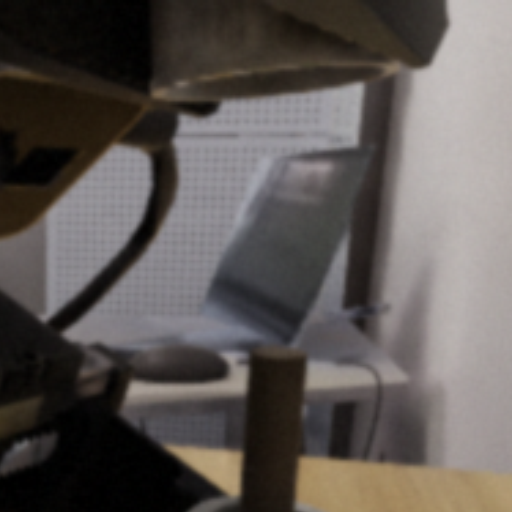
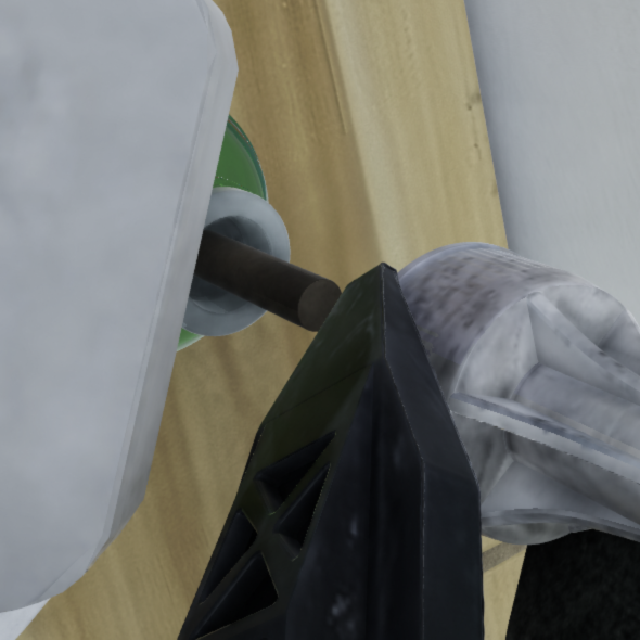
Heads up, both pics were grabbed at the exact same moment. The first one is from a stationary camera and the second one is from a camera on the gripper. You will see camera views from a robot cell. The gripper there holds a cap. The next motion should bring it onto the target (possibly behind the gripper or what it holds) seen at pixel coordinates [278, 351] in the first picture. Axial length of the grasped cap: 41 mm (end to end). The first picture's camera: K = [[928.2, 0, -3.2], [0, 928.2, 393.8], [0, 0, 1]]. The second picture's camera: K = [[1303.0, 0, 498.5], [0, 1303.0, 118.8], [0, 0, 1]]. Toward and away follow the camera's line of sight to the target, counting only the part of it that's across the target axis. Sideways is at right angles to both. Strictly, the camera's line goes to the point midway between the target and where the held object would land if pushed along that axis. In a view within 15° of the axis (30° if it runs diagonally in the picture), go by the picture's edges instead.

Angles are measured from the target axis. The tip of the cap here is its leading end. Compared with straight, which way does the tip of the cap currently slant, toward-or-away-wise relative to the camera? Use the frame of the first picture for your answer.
Toward the camera
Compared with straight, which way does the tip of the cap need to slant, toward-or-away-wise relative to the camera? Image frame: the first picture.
Away from the camera
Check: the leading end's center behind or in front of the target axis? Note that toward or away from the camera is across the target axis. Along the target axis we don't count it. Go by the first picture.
behind
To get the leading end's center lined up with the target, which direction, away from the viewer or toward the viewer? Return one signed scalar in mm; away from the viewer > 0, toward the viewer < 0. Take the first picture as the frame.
-3.0
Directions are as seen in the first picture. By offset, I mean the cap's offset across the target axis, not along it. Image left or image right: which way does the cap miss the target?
Image left
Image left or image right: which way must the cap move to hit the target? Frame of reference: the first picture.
Image right
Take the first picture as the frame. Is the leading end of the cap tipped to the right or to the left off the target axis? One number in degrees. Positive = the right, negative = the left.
5.0
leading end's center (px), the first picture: [270, 84]
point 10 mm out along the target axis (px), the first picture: [284, 271]
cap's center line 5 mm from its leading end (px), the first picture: [269, 39]
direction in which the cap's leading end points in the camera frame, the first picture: [0.07, 0.98, 0.18]
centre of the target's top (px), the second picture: [321, 306]
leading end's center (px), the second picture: [456, 369]
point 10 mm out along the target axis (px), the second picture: [367, 327]
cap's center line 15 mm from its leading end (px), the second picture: [541, 408]
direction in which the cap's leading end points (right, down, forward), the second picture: [-0.58, -0.10, 0.81]
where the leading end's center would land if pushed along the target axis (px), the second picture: [296, 295]
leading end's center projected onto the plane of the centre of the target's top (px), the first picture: [251, 344]
